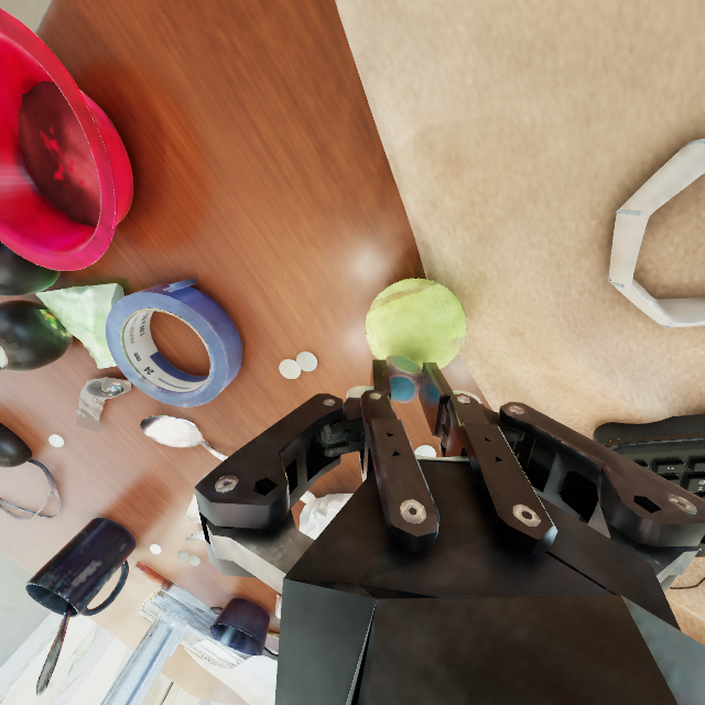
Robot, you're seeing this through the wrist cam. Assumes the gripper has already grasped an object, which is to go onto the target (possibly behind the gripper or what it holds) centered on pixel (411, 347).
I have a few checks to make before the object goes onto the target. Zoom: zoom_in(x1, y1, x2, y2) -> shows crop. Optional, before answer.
zoom_in(340, 290, 460, 410)
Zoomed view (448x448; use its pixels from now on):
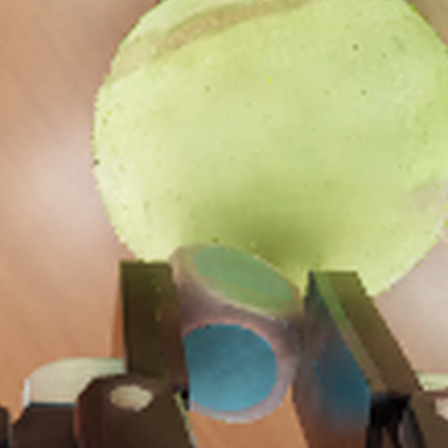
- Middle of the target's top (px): [265, 215]
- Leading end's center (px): [217, 297]
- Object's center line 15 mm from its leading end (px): [228, 345]
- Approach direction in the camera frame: [0.22, -0.44, 0.87]
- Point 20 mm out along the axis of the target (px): [256, 276]
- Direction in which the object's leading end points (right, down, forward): [0.03, -0.41, 0.91]
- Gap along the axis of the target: 5.6 mm
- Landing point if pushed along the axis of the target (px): [220, 280]
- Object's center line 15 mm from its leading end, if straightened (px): [207, 348]
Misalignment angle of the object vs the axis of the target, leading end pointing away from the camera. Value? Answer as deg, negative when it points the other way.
3
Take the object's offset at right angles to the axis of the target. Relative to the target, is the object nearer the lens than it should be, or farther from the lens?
Farther
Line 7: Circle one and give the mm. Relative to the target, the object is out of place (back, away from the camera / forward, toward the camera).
Back, away from the camera, 12.6 mm
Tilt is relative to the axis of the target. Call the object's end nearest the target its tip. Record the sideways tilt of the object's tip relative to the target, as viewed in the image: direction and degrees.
Left, 11°
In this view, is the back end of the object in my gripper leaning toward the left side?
No
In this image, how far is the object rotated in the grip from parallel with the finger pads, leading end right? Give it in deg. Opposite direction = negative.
1
